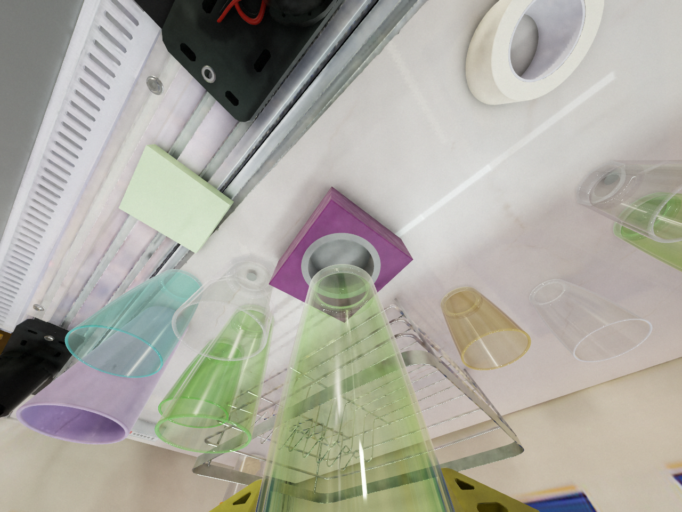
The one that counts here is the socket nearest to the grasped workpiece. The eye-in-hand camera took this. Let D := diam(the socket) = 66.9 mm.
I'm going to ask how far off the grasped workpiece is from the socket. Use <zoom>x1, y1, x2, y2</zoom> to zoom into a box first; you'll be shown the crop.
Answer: <zoom>60, 92, 480, 512</zoom>
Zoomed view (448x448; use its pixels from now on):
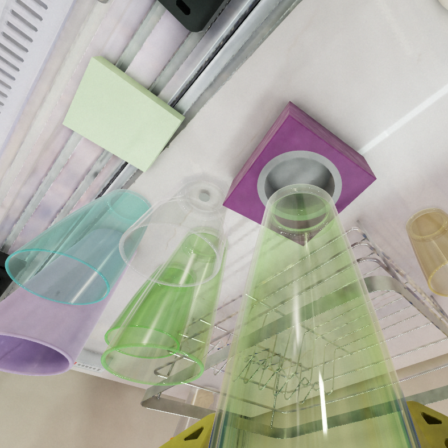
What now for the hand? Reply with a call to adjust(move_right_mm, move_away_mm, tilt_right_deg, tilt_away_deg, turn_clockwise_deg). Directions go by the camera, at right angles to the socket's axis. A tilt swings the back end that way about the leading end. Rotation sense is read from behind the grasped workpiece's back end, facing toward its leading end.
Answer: adjust(0.3, -6.1, 0, -5, 0)
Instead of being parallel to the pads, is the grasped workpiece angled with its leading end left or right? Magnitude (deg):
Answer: 0 degrees
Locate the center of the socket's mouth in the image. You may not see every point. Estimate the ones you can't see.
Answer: (299, 188)
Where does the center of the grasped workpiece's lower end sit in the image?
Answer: (300, 209)
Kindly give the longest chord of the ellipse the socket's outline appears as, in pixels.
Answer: 70 px
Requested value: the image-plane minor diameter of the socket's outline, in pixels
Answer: 58 px
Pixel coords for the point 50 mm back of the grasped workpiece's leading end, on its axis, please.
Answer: (303, 260)
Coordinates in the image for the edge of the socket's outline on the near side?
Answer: (298, 157)
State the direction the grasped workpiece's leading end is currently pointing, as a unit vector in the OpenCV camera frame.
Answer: [-0.04, -0.60, 0.80]
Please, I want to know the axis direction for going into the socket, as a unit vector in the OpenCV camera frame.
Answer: [-0.03, -0.52, 0.85]
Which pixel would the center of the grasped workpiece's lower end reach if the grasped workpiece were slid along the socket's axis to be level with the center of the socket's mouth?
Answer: (299, 194)
